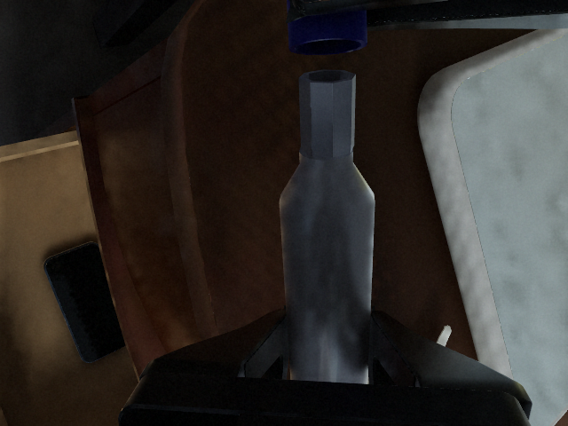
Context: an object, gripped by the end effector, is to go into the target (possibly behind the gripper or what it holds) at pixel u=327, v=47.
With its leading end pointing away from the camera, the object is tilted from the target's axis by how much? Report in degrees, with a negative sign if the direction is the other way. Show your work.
If it were straight, the object would be seen about 82° from end-on
It's seen about 104° from end-on
Its back end leans 104 - 82 = 22° away from the camera, so its leading end points towards the camera
Answer: -22
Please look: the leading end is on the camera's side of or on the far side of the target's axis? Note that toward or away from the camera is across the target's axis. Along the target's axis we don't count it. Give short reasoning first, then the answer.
Leading end at (327, 75), target at (327, 47)
Gap along the axis ≈ 5.8 mm
Pushed straight in, it lands at (326, 50)
Its miss has a component of 3.9 px away from the camera
Scale that way ≈ 0.85 px/mm
Offset = 3.9 / 0.85 = 4.6 mm
Answer: far side
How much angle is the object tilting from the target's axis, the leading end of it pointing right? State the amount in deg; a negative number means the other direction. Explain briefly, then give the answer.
Leading end at (327, 75)
50 mm back along its center line: (328, 250)
If it were straight, that would be at (333, 279)
The difference has a component of 4.1 px left
At about 3.72 px/mm, that's 4.1 / 3.72 = 1.1 mm
Its back end leans asin(1.1 / 50) = 1° that way, so its leading end points right
Answer: 1
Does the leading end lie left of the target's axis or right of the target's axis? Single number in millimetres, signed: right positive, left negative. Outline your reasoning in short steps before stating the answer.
Leading end at (327, 75), target at (327, 47)
Gap along the axis ≈ 5.8 mm
Pushed straight in, it lands at (326, 50)
Its miss has a component of 1.3 px left
Scale that way ≈ 4.3 px/mm
Offset = 1.3 / 4.3 = 0.3 mm
Answer: -0.3
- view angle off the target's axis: 79 deg
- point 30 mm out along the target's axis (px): (331, 178)
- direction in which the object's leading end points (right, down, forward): [-0.05, -0.87, -0.48]
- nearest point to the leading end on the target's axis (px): (328, 72)
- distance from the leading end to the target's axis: 4.5 mm
